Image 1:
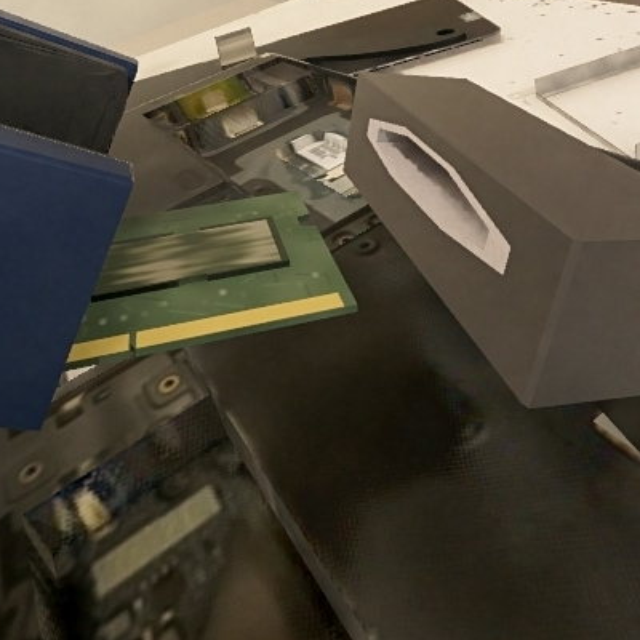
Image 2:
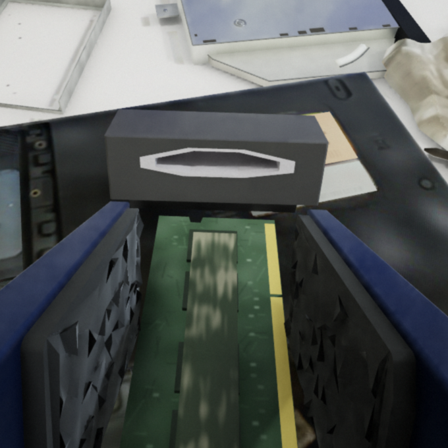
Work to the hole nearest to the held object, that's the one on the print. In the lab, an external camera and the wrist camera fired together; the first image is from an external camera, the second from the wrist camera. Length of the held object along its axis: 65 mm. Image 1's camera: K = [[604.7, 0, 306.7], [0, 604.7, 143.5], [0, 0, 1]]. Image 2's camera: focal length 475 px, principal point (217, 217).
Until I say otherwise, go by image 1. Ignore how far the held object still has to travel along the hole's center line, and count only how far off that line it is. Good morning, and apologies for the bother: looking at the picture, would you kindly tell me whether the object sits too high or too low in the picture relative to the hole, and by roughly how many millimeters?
Too low, by 8.6 mm
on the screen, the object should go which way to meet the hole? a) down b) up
b
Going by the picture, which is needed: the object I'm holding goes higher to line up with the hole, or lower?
higher
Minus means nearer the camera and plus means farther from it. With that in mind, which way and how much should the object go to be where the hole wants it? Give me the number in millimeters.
-4.3 mm
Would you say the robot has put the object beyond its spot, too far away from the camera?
Yes
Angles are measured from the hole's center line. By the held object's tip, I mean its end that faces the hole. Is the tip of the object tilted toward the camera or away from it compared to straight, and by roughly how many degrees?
Toward the camera, 6°
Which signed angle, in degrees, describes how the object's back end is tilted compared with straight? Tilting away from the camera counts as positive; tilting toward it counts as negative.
+6°
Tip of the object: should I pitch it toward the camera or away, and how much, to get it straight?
Away, 6°
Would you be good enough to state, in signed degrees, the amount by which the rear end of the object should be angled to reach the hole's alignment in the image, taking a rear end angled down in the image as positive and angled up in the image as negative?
-9°
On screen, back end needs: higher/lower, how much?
Higher, 9°
